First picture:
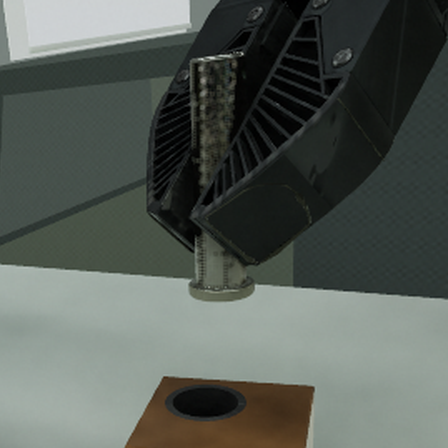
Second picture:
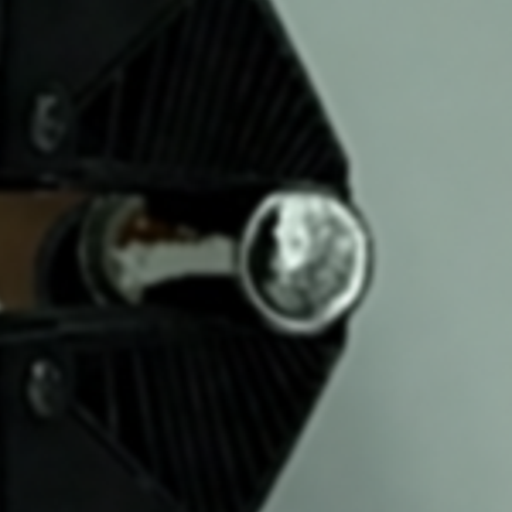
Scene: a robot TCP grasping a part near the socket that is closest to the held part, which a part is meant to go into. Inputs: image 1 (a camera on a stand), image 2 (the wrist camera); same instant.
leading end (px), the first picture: (221, 293)
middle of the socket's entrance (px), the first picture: (205, 401)
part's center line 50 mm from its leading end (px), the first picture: (218, 111)
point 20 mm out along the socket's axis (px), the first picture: (202, 342)
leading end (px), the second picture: (149, 249)
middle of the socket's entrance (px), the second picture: (114, 280)
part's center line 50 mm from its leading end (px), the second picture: (263, 256)
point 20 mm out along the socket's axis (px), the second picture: (149, 281)
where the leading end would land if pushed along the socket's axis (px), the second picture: (87, 251)
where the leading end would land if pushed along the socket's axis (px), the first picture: (224, 401)

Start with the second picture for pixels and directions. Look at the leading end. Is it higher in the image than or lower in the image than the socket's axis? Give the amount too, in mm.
higher, 4.0 mm

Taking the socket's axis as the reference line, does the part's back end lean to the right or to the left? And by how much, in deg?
left, 2 degrees

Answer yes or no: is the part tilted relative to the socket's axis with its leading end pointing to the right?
yes

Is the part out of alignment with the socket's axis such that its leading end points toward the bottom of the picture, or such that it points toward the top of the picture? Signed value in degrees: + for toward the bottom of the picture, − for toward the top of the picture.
-1

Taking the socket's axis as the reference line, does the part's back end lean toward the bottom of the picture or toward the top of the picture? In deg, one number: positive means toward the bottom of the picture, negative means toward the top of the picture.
1

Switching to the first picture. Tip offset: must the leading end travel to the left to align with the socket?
yes

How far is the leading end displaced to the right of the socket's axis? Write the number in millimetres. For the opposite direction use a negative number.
5.7
